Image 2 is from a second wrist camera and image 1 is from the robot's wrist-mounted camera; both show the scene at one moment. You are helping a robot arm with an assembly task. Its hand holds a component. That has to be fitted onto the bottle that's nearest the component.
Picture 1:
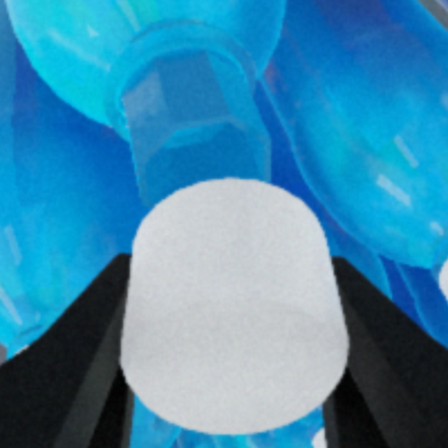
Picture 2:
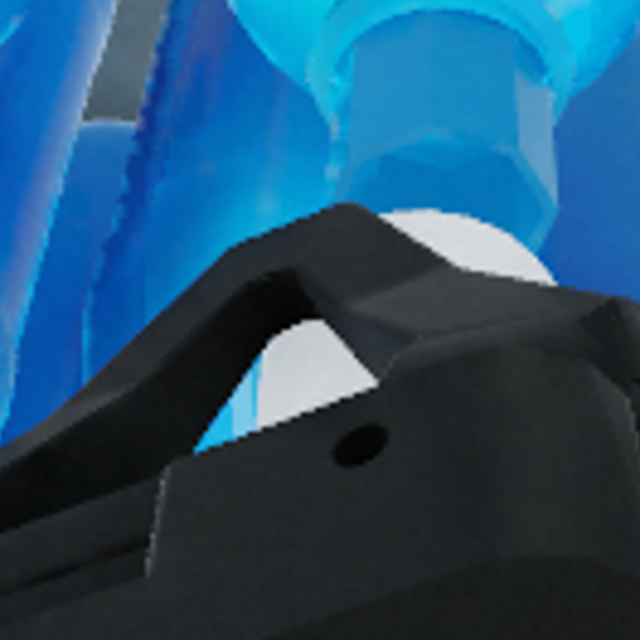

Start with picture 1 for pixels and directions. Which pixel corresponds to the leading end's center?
(229, 258)
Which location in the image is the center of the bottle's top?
(205, 172)
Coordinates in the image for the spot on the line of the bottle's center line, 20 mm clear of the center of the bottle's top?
(232, 256)
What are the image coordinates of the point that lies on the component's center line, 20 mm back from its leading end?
(234, 351)
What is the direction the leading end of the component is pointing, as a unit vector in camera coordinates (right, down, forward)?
[0.00, -0.44, 0.90]
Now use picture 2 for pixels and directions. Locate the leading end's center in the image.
(417, 347)
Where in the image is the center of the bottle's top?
(439, 215)
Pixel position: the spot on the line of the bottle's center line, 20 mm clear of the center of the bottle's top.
(438, 352)
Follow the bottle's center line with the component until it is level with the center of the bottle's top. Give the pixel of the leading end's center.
(419, 222)
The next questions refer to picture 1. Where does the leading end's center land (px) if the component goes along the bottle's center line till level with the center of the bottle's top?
(205, 182)
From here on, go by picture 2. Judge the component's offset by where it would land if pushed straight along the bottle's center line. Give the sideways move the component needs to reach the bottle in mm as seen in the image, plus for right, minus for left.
+2 mm
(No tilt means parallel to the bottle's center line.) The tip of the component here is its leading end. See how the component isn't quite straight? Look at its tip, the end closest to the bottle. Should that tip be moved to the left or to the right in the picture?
Right
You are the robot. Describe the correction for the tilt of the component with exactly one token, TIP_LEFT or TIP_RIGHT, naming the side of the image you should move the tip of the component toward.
TIP_RIGHT
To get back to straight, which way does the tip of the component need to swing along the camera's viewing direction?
Toward the camera
